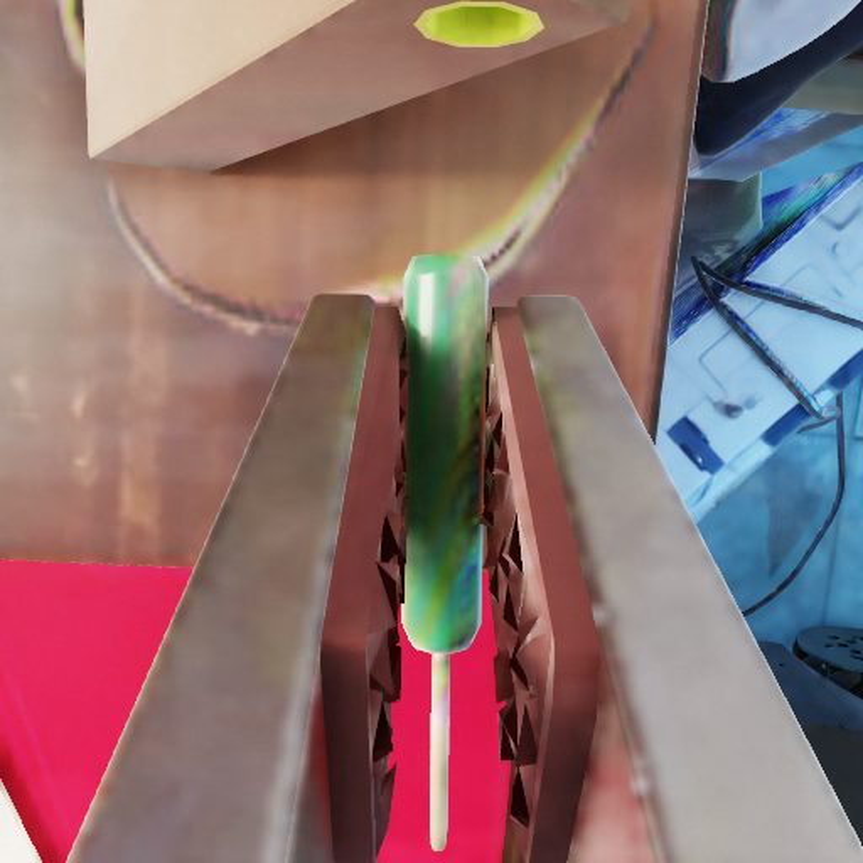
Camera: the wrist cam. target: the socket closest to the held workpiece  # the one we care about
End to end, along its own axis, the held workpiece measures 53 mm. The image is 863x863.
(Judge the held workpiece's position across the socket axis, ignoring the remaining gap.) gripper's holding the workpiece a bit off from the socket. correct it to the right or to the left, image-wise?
to the right
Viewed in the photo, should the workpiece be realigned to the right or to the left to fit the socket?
Right
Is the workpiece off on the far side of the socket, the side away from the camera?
No
